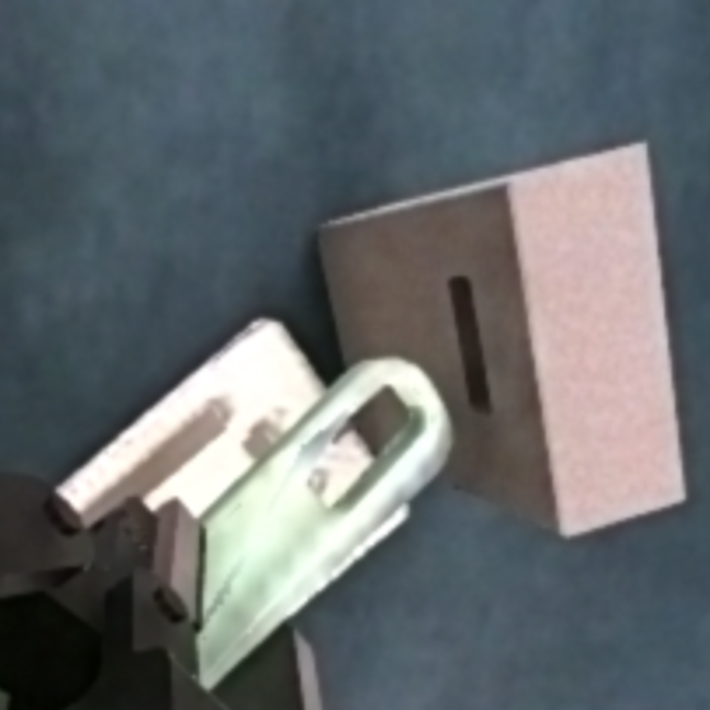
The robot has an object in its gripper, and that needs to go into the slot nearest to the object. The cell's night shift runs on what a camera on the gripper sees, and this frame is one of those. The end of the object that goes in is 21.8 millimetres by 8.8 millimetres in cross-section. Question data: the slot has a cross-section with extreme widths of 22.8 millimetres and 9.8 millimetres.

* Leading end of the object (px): (425, 387)
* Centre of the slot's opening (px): (470, 346)
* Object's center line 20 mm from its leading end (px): (340, 469)
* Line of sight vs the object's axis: 70°
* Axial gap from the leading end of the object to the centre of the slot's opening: 9.4 mm
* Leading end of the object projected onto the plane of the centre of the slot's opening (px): (478, 372)

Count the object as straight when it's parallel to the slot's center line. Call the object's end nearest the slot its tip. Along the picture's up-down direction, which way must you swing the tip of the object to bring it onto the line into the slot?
Downward

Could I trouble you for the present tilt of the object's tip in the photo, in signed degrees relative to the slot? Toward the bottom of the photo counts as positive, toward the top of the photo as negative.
-26°
